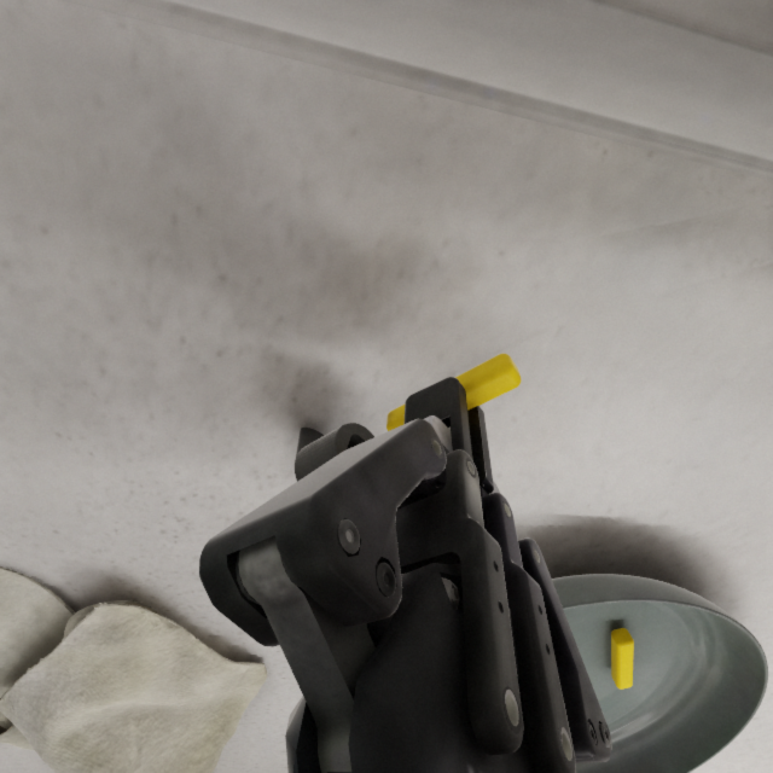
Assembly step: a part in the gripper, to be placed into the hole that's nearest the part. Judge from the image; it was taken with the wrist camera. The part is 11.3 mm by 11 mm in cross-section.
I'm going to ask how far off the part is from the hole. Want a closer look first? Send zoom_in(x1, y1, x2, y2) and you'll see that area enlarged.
zoom_in(300, 320, 500, 520)
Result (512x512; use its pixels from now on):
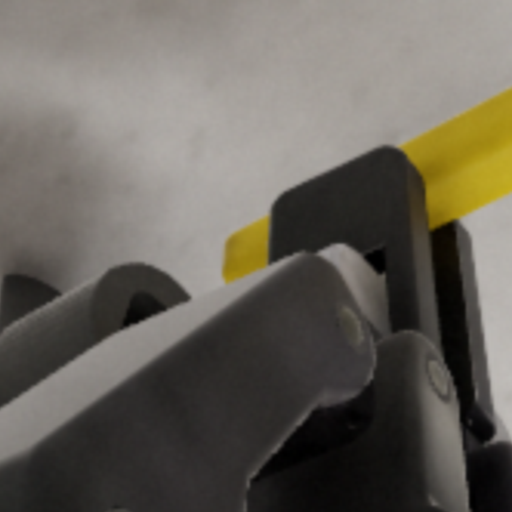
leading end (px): (235, 279)
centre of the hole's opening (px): (155, 337)
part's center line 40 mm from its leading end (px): (469, 161)
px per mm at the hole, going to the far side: 4.2
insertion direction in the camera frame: [-0.70, 0.41, 0.58]
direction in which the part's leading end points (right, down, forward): [-0.82, 0.45, 0.36]
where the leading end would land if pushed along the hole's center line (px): (157, 318)
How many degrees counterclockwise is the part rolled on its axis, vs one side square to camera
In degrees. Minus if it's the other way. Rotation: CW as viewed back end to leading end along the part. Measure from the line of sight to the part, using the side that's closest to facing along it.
35
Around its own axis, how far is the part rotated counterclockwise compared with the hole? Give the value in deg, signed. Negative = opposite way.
0
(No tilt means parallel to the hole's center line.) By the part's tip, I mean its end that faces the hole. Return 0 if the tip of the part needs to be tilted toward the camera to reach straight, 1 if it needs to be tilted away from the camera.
1
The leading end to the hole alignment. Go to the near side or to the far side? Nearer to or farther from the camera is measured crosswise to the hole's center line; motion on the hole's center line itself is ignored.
near side
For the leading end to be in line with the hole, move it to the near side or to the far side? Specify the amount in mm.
near side, 2.5 mm
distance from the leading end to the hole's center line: 3.6 mm
